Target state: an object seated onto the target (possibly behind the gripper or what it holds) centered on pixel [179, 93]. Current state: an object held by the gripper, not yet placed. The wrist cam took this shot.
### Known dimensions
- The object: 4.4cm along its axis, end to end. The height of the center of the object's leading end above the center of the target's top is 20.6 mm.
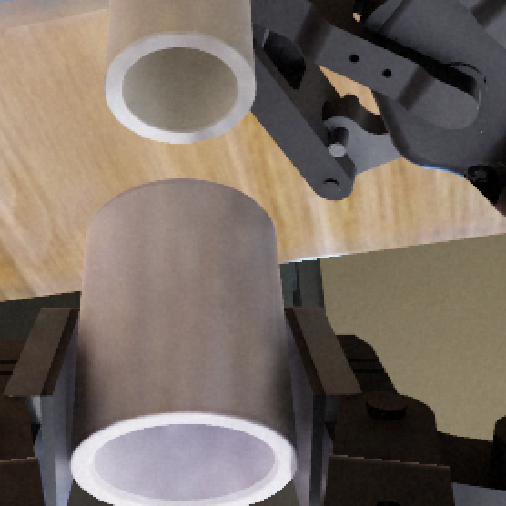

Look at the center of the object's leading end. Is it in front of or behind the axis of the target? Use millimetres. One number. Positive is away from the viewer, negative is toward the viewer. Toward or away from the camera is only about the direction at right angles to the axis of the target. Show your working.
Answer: Leading end at (180, 242), target at (179, 93)
Gap along the axis ≈ 20.6 mm
Pushed straight on, it lands at (181, 155)
Its miss has a component of 61.7 px away from the viewer
Scale that way ≈ 3.75 px/mm
Offset = 61.7 / 3.75 = 16.5 mm
So: +16.5
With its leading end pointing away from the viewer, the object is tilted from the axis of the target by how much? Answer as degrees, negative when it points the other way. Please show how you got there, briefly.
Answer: Leading end at (180, 242)
30 mm back along its center line: (183, 389)
If it were straight, that would be at (180, 394)
The difference has a component of 5.2 px toward the viewer
At about 2.86 px/mm, that's 5.2 / 2.86 = 1.8 mm
Its rear end leans asin(1.8 / 30) = 3° that way, so its leading end points away from the viewer
So: +3
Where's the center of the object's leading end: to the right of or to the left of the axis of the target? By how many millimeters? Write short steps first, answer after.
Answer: Leading end at (180, 242), target at (179, 93)
Gap along the axis ≈ 20.6 mm
Pushed straight on, it lands at (181, 155)
Its miss has a component of 1.9 px to the right
Scale that way ≈ 5.43 px/mm
Offset = 1.9 / 5.43 = 0.3 mm
So: 0.3 mm right
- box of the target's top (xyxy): [103, 35, 254, 143]
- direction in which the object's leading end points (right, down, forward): [-0.02, -0.78, 0.63]
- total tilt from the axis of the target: 4°
